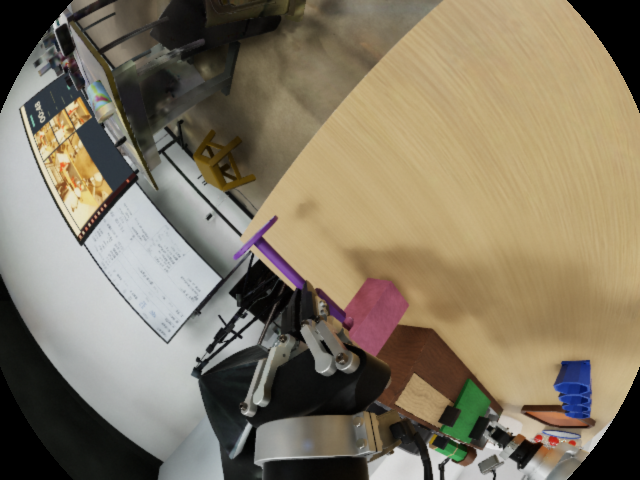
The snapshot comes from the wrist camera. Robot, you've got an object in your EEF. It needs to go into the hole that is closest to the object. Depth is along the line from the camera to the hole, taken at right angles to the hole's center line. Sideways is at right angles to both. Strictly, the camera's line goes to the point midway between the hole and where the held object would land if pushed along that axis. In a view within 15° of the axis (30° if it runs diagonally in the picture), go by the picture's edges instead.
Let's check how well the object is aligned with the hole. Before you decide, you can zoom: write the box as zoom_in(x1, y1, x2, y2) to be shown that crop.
zoom_in(270, 270, 370, 370)
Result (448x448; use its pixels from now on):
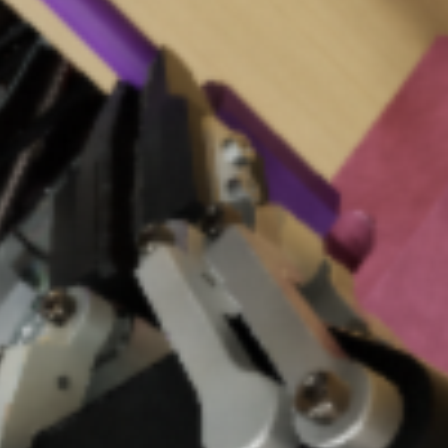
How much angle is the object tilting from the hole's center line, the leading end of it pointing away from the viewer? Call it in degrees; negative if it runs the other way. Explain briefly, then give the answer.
If it were straight, the object would be seen about 54° from end-on
It's seen about 60° from end-on
Its tail end leans 60 - 54 = 6° away from the viewer, so its leading end points toward the viewer
So: -6
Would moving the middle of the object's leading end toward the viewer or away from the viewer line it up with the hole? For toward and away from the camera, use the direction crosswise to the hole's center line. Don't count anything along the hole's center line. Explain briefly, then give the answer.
Leading end at (310, 225), hole at (335, 250)
Gap along the axis ≈ 12.3 mm
Pushed straight in, it lands at (342, 254)
Its miss has a component of 8.2 px toward the viewer
Scale that way ≈ 2.64 px/mm
Offset = 8.2 / 2.64 = 3.1 mm
So: away
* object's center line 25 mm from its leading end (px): (236, 156)
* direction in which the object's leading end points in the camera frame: [0.66, 0.72, 0.23]
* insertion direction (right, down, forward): [0.63, 0.71, 0.32]
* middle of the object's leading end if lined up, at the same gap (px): (303, 221)
